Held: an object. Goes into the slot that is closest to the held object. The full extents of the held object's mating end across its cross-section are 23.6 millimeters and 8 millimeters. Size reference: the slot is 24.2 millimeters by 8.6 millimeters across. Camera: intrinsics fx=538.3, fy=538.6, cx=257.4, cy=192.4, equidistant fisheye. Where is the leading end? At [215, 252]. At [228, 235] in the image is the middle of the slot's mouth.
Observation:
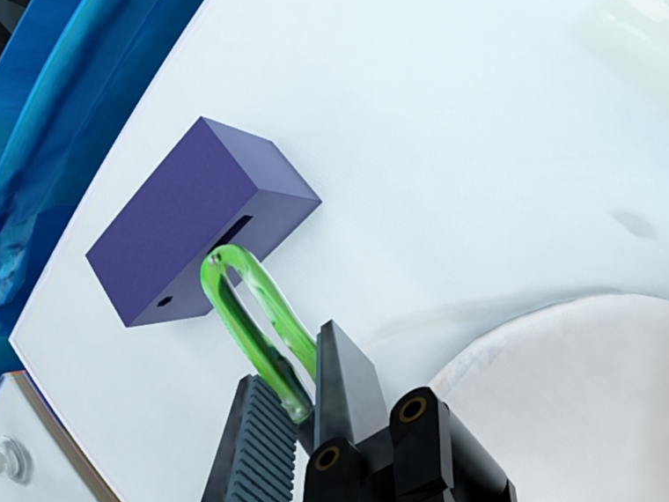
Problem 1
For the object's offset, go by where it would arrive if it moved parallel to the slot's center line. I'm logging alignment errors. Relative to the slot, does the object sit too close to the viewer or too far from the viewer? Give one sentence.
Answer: It sits too close to the viewer.
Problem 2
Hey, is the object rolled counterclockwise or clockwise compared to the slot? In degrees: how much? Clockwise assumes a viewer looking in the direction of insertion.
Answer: clockwise, 14°
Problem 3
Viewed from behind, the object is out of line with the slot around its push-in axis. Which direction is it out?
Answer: Clockwise
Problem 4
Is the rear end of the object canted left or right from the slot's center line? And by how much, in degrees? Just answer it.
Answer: left, 1°
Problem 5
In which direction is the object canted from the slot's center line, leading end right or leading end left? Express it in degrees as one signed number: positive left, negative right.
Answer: -1
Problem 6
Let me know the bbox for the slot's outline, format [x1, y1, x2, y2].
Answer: [207, 214, 252, 255]
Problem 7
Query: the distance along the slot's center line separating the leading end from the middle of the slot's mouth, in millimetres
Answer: 6 mm
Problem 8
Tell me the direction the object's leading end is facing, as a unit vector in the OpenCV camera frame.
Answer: [-0.54, -0.71, 0.45]
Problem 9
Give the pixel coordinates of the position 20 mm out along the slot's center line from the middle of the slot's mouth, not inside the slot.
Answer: [257, 275]
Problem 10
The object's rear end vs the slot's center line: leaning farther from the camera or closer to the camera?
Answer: closer
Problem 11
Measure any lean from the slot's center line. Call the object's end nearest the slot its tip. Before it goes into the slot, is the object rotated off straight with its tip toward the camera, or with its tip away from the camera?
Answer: It's rotated with its tip away from the camera.
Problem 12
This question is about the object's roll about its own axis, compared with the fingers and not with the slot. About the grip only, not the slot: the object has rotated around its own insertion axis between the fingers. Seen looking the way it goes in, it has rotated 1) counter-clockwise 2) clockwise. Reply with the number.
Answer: 2
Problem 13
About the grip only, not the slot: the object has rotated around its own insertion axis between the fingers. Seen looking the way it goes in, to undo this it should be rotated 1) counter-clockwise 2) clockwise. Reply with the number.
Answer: 1
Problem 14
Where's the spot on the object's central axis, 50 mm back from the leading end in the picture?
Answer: [289, 363]
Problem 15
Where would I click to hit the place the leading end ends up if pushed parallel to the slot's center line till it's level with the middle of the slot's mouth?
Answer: [206, 240]
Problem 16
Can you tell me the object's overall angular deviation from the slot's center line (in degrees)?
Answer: 3°
